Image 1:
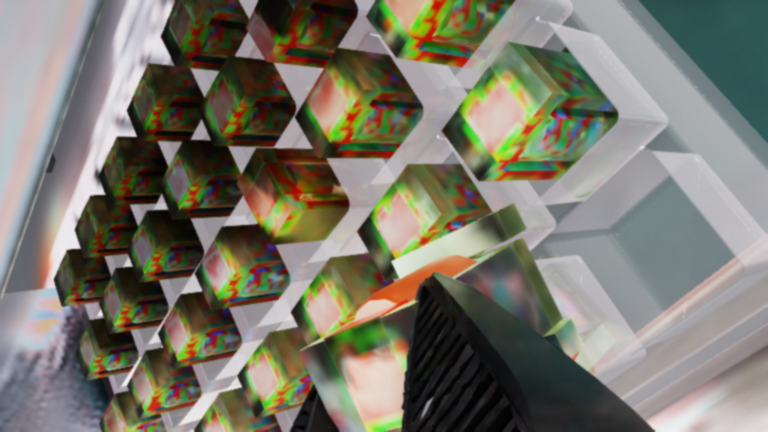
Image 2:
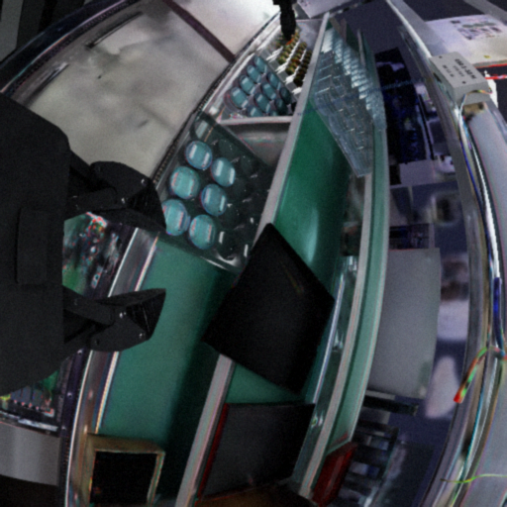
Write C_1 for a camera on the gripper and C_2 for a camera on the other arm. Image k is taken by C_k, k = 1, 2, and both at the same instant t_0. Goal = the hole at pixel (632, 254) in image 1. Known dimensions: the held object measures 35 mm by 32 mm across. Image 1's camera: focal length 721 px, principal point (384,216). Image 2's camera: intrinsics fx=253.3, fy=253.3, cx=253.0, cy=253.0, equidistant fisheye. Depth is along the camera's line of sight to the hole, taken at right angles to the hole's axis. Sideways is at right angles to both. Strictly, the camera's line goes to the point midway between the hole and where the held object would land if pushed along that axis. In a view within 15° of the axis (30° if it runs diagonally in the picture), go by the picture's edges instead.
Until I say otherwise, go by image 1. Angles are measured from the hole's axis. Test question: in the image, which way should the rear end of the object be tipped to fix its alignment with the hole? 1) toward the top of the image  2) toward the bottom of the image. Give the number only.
1
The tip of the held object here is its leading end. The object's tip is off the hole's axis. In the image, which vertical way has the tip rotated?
Up
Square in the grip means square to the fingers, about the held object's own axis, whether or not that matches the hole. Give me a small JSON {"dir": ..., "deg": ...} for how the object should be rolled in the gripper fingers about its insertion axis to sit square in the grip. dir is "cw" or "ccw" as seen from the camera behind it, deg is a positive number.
{"dir": "ccw", "deg": 15}
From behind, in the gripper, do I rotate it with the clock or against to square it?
against
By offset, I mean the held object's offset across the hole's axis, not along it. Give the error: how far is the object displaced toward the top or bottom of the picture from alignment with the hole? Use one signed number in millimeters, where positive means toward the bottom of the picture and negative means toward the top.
+2.3 mm
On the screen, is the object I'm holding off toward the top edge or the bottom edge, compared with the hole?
bottom
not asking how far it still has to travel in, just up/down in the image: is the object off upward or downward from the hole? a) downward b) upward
a
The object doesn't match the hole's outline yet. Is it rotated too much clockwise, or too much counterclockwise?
It's rotated too much clockwise.
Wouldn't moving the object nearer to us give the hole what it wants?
Yes
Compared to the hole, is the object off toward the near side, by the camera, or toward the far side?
Toward the far side, 18.0 mm.
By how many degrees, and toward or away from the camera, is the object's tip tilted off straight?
7 degrees, away from the camera.
